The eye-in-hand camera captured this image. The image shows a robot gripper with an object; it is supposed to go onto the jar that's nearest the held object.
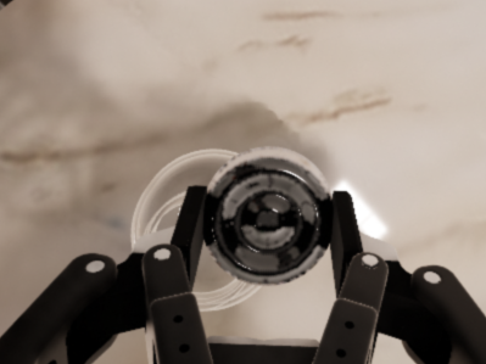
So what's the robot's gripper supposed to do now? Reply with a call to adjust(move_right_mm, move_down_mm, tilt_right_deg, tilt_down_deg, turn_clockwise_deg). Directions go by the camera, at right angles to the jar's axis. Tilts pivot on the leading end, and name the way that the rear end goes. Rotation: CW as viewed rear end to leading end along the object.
adjust(-29.5, 19.2, 0, -9, 0)
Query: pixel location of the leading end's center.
[268, 209]
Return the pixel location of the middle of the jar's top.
[197, 253]
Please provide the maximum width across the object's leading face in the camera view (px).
130
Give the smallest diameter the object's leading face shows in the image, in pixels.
125
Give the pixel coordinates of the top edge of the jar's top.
[198, 195]
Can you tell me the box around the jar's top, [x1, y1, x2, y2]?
[139, 195, 254, 312]
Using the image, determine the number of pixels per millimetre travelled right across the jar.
2.4
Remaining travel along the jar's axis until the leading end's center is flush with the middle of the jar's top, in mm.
8.3 mm
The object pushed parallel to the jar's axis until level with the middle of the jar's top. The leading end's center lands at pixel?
[268, 205]
